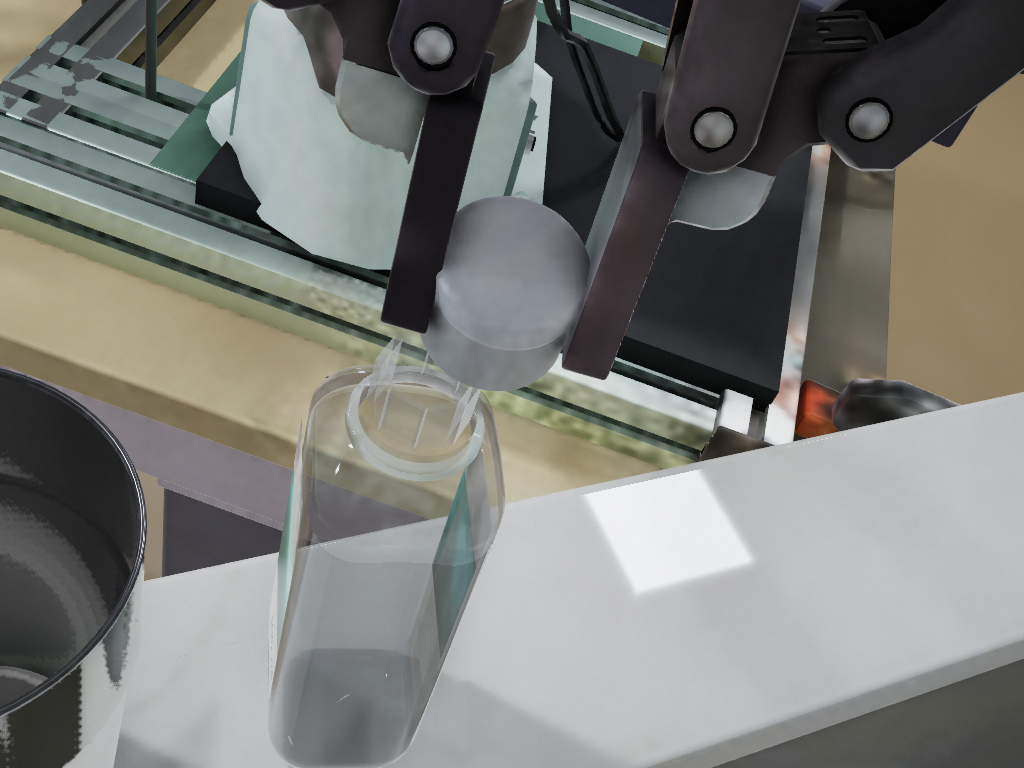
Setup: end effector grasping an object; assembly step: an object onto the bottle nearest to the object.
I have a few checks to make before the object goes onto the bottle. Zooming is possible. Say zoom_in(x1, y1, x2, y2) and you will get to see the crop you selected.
zoom_in(300, 220, 680, 600)
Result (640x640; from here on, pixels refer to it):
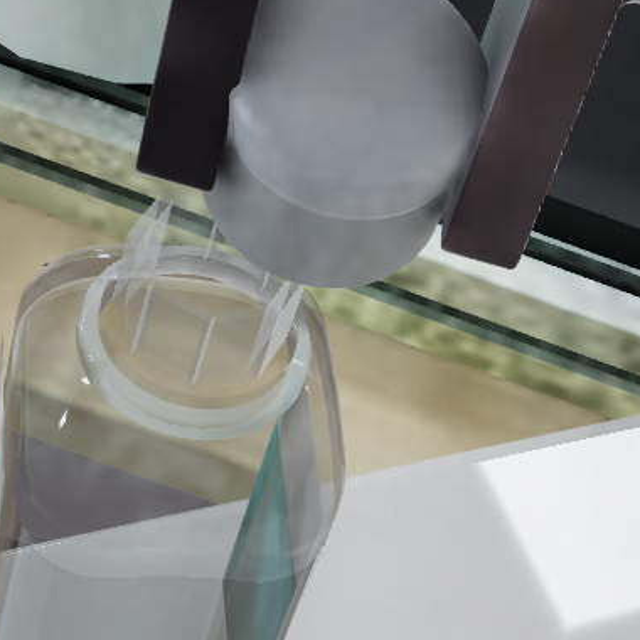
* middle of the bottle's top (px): [219, 251]
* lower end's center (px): [322, 179]
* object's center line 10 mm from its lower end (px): [341, 123]
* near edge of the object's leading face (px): [291, 284]
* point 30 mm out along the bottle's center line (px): [282, 25]
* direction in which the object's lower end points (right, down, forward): [-0.19, 0.45, 0.87]
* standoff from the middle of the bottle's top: 14 mm
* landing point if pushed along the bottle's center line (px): [290, 277]
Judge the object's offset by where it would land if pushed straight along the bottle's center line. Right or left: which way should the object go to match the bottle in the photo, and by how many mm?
Left, 7 mm
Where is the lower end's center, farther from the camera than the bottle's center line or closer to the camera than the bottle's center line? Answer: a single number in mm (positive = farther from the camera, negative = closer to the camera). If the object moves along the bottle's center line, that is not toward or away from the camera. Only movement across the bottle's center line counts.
-1
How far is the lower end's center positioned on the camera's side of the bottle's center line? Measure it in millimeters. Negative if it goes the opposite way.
1
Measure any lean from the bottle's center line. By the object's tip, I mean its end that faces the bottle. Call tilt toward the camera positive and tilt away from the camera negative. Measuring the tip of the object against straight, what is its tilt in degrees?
-15°
